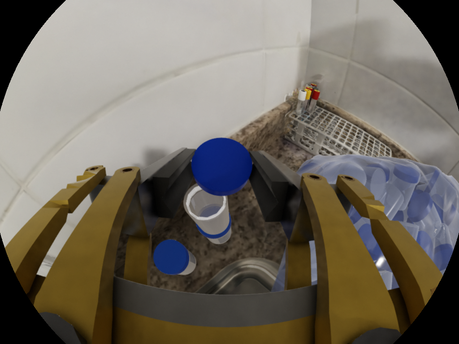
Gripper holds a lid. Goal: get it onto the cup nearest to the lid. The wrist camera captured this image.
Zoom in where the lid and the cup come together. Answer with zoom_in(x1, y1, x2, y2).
zoom_in(150, 100, 290, 240)
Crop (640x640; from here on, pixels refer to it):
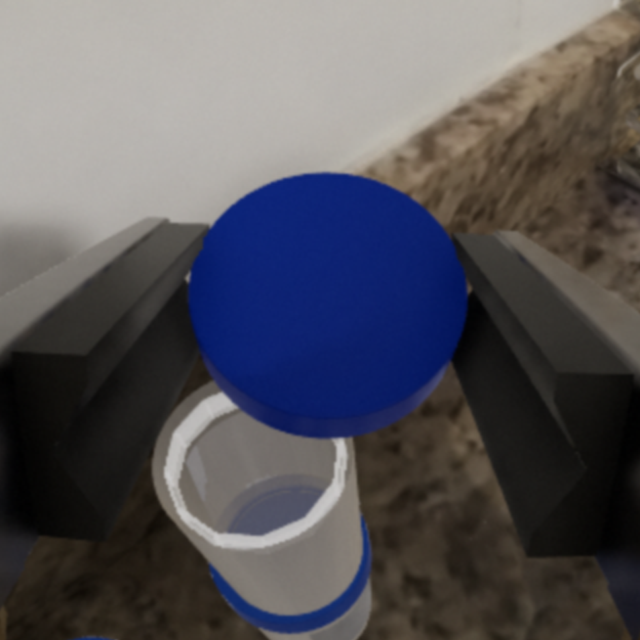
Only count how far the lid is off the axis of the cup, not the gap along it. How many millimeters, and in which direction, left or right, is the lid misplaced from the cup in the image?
21.3 mm, right
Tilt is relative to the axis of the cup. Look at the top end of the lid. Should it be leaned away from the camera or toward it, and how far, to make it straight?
Away from the camera, 15 degrees
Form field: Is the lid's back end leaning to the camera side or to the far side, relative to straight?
The back end leans 15° to the camera side.
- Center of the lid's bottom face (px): (326, 311)
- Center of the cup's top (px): (252, 457)
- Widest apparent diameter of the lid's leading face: 262 px
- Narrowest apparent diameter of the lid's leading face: 234 px
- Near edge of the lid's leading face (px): (364, 434)
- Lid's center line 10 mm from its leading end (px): (328, 284)
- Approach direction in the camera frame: [0.08, 0.62, 0.78]
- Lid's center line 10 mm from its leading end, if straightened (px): (320, 272)
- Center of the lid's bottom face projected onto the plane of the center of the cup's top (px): (348, 428)
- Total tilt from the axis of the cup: 15 deg
